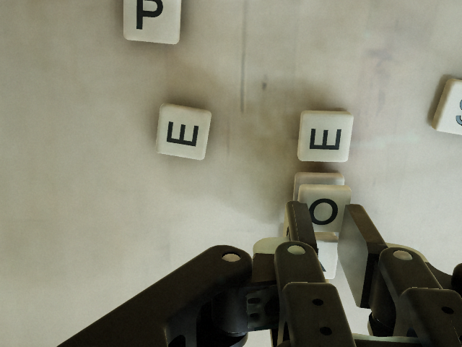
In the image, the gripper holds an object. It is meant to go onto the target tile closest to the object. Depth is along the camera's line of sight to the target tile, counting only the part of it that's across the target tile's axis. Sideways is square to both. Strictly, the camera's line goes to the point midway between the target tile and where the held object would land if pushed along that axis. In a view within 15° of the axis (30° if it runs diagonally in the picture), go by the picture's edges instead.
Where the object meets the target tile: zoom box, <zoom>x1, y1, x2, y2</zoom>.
<zoom>270, 130, 380, 240</zoom>
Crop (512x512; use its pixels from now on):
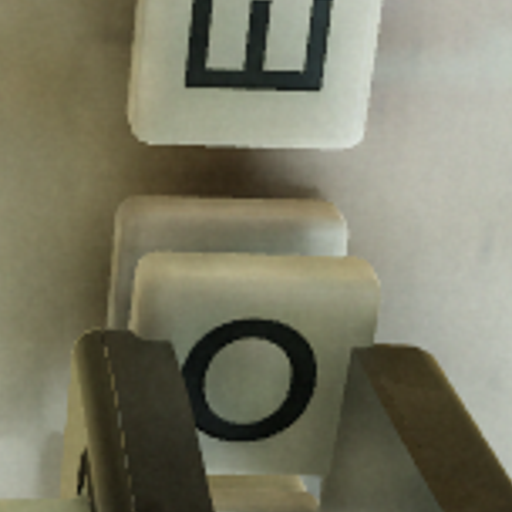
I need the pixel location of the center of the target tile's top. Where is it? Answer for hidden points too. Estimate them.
(227, 320)
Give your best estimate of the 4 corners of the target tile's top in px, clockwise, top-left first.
(122, 213), (354, 219), (327, 422), (105, 417)
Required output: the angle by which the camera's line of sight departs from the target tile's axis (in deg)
28
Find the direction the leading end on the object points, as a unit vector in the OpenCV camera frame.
[0.00, -0.47, 0.88]
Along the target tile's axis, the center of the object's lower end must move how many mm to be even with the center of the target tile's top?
6.2 mm
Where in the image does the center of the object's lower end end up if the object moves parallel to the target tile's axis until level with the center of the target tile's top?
(228, 320)
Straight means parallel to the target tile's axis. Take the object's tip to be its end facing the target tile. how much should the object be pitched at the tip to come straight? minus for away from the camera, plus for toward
-5°
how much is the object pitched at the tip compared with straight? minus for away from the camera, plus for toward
+5°
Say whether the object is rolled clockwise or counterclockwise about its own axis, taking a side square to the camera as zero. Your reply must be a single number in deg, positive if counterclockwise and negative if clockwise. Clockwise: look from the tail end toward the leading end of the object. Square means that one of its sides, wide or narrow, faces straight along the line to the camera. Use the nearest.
-22
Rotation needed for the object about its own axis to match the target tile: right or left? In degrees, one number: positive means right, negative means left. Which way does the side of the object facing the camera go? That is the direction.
0
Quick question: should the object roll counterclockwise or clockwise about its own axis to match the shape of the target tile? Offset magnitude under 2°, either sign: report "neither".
neither
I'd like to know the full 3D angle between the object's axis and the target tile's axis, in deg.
5
